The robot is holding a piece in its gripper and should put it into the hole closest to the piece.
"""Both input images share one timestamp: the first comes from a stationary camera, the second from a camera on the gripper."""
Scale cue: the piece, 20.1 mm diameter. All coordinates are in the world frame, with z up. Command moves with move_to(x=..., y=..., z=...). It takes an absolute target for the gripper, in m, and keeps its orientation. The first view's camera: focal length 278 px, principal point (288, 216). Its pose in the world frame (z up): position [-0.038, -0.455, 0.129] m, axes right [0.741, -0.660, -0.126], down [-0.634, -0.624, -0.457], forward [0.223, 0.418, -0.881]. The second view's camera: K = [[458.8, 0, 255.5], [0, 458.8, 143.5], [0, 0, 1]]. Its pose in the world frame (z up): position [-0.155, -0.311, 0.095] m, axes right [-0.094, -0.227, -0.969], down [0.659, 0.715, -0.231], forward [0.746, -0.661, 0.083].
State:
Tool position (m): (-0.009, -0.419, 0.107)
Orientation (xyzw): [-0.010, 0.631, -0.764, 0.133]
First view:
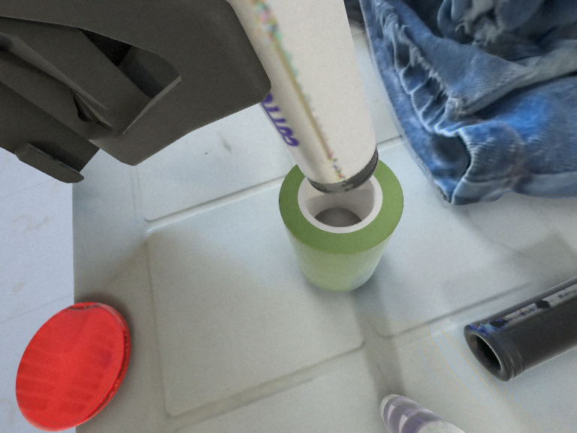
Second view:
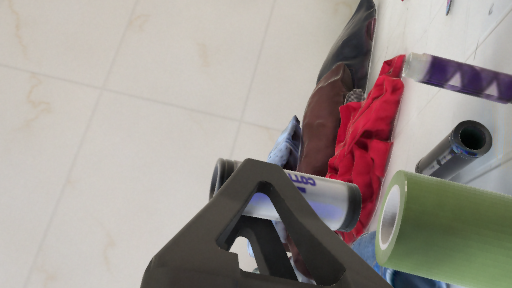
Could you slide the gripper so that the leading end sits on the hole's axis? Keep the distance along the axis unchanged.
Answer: move_to(x=-0.009, y=-0.419, z=0.107)
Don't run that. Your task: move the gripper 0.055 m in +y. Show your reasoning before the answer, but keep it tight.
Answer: Now at (-0.009, -0.419, 0.107)
Move by (0.000, 0.055, 0.000)
x: -0.009 + 0.000 = -0.009
y: -0.419 + 0.055 = -0.364
z: 0.107 + 0.000 = 0.107
So: move_to(x=-0.009, y=-0.364, z=0.107)
